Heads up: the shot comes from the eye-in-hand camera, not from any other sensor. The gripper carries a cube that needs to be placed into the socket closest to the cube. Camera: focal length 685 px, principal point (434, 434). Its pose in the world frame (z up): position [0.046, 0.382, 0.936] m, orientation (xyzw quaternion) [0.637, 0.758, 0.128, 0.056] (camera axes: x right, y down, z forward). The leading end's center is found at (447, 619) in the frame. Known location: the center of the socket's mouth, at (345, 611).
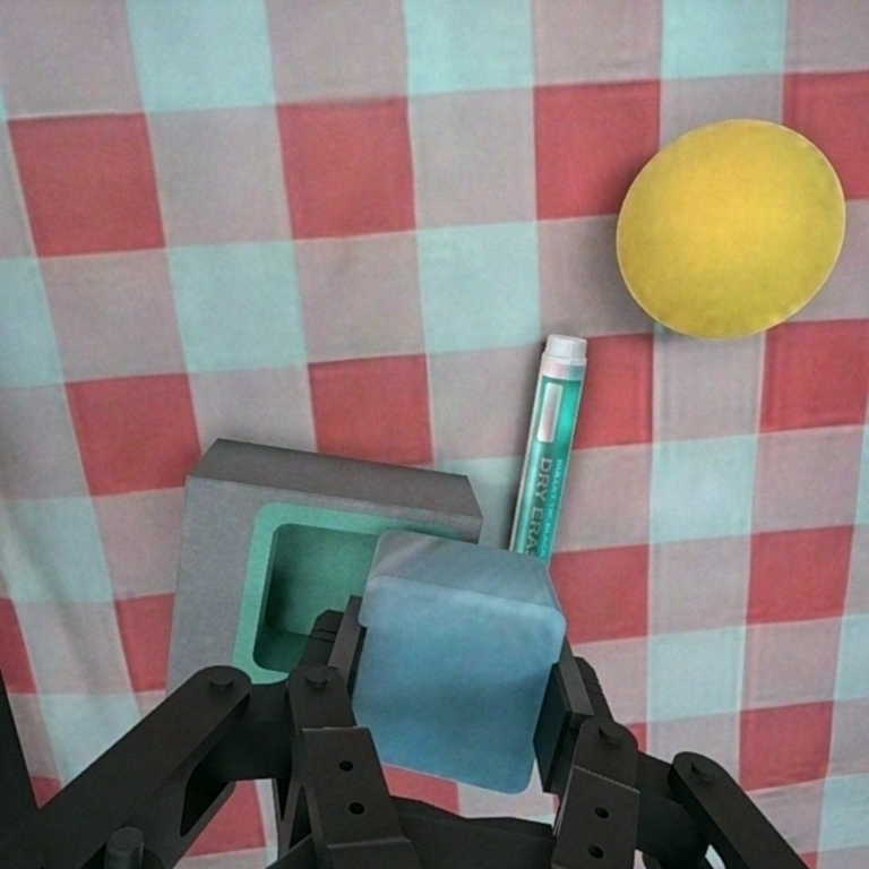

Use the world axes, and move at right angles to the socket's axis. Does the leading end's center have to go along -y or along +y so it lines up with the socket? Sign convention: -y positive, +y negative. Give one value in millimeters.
30.9
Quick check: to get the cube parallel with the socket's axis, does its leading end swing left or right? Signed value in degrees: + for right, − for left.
-5
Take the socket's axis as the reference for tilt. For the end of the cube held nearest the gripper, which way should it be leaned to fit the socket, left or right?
right
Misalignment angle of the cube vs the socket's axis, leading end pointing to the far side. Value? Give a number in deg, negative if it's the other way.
4
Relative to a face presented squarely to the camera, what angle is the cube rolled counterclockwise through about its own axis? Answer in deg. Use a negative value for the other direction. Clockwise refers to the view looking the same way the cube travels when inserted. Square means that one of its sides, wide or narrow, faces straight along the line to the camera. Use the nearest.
-11
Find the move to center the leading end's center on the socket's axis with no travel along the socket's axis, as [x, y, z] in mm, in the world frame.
[5.6, -30.9, 0.0]
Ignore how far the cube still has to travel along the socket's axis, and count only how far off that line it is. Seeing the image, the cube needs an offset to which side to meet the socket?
The left
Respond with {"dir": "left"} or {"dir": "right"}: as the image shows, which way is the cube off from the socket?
{"dir": "right"}
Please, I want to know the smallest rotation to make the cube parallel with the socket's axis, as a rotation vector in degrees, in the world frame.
[-6, 3, 0]
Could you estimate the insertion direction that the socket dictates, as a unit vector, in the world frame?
[0.00, 0.00, -1.00]
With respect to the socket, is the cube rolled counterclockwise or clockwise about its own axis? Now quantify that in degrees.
clockwise, 1 deg
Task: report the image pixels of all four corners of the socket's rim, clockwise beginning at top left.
(270, 520), (445, 544), (414, 693), (250, 674)
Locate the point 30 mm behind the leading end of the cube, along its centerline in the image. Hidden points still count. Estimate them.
(447, 672)
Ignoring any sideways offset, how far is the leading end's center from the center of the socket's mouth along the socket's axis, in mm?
7.3 mm
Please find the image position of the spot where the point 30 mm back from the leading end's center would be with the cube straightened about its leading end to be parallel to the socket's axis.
(458, 678)
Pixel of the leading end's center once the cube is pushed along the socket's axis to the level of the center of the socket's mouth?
(445, 607)
